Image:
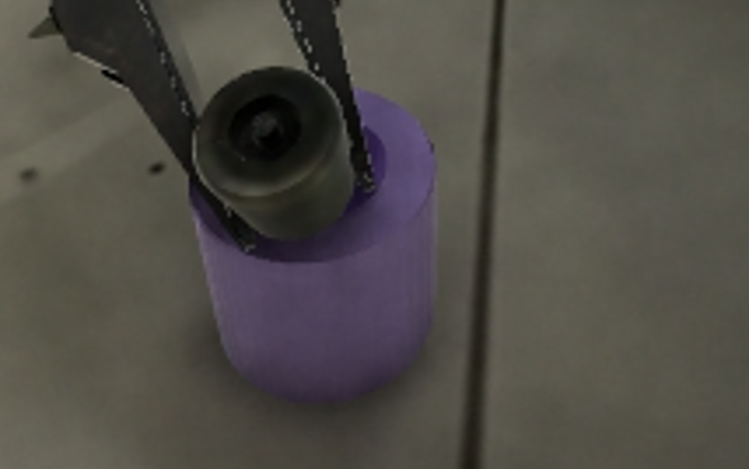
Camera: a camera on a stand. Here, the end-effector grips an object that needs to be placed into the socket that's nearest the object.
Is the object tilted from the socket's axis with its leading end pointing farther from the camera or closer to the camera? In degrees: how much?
17.6 deg farther
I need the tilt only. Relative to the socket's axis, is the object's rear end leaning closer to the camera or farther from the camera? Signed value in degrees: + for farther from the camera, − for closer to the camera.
-17.6
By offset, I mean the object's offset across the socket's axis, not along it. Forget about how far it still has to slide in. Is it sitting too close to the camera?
Yes
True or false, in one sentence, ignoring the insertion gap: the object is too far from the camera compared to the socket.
False, it is not too far from the camera.
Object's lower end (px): (298, 185)
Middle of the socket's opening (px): (313, 164)
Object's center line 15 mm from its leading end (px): (272, 141)
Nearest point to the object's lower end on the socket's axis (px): (312, 150)
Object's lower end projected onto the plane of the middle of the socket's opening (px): (300, 199)
